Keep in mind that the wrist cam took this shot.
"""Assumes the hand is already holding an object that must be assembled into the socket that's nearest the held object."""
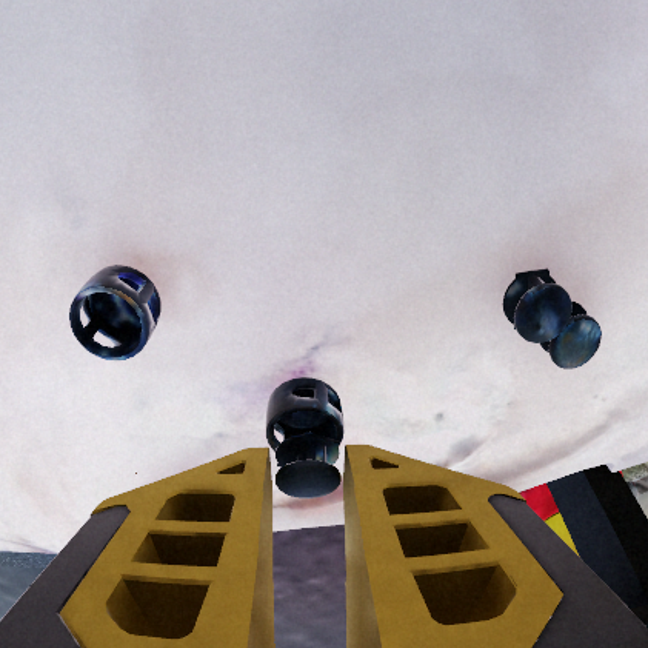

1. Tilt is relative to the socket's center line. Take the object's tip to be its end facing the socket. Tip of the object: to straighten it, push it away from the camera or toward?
Away

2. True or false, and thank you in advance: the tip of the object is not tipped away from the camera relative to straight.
True

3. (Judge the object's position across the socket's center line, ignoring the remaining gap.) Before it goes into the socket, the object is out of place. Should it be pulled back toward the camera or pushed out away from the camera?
Pulled back
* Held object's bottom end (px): (307, 451)
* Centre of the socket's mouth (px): (304, 436)
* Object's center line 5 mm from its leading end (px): (307, 472)
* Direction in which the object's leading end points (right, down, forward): [0.01, -0.67, 0.74]
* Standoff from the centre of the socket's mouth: 1.9 mm
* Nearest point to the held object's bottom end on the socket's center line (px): (305, 442)
